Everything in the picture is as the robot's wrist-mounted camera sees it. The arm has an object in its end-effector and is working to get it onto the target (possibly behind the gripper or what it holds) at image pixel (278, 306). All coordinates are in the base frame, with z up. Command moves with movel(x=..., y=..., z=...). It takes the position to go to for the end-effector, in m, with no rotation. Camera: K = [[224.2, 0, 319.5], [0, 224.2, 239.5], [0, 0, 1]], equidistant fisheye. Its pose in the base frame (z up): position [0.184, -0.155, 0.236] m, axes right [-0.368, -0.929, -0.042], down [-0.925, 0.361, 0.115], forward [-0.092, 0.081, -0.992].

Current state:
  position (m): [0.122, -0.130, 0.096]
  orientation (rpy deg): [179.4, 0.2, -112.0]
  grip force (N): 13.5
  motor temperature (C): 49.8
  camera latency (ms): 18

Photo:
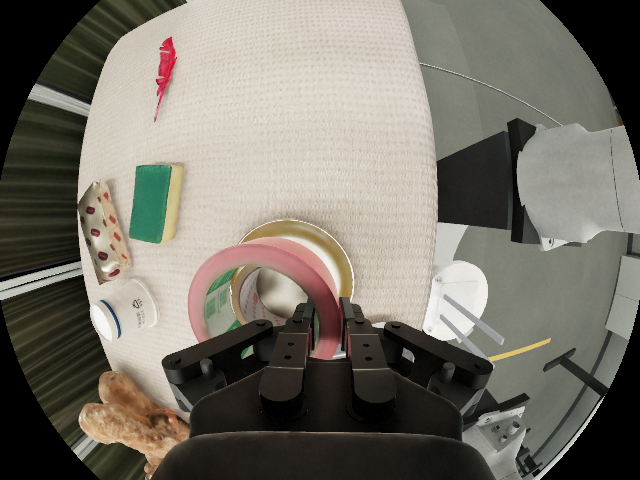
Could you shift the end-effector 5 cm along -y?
movel(x=0.122, y=-0.180, z=0.096)
